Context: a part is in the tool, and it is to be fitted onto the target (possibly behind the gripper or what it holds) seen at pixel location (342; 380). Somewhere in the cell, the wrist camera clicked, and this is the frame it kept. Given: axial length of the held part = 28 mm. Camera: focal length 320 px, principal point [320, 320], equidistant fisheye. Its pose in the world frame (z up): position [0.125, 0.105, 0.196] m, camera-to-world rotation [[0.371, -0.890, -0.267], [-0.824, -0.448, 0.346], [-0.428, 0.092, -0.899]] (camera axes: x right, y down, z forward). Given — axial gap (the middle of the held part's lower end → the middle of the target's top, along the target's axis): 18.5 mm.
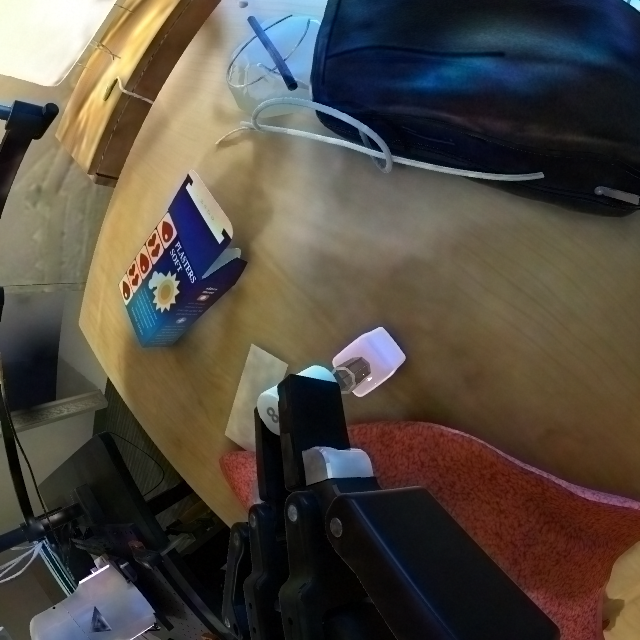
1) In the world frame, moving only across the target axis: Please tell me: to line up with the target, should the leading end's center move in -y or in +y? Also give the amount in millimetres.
2.7 mm -y
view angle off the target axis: 27 degrees
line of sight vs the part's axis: 46 degrees

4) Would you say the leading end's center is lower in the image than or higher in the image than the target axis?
higher
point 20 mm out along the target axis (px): [323, 393]
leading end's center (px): [321, 385]
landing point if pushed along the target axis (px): [338, 374]
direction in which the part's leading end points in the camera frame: [0.61, -0.23, 0.76]
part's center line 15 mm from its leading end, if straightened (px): [303, 397]

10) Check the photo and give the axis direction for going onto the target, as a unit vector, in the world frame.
[0.00, 0.00, -1.00]
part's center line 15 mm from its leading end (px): [296, 400]

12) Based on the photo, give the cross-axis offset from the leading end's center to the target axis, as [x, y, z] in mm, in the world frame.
[-1.6, -2.7, 0.0]

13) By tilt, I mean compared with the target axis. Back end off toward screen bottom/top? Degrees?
Toward screen bottom, 9°

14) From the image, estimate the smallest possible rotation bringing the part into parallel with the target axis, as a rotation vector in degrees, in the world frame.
[8, 13, 0]

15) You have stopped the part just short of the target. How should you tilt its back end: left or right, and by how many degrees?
Right, 13°

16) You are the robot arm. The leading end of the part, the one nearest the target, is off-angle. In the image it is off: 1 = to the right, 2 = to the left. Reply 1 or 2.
1
